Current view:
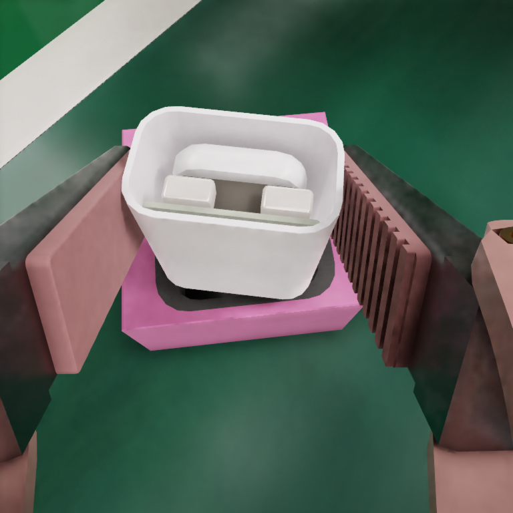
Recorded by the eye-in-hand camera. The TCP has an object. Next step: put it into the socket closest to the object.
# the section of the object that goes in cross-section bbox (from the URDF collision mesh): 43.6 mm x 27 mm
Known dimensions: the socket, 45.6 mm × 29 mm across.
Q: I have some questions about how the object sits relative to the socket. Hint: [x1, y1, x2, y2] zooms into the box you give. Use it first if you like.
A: [70, 110, 350, 390]
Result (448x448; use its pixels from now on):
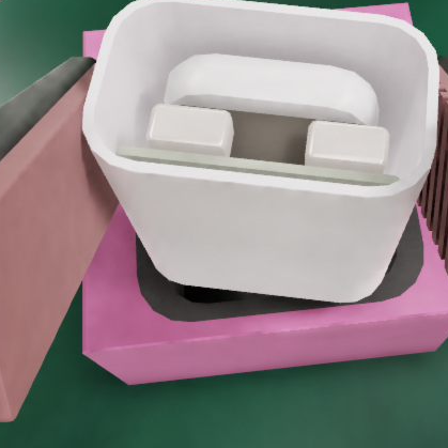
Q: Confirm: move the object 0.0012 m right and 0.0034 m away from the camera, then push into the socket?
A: No. Turn the object 13 degrees counterclockwise, as seen from its rear end. Then make that move, and guide it straight in.
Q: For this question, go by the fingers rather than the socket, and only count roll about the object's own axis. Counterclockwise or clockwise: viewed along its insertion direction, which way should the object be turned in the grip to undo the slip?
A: It should be turned counterclockwise in the grip.
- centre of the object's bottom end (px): [271, 230]
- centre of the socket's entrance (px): [277, 224]
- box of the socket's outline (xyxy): [161, 153, 396, 302]
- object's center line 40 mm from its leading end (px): [265, 112]
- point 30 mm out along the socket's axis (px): [272, 153]
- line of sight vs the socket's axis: 22 degrees
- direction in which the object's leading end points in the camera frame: [-0.02, 0.39, 0.92]
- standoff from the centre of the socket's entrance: 0.0058 m
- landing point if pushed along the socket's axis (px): [272, 241]
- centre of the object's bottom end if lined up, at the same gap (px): [276, 213]
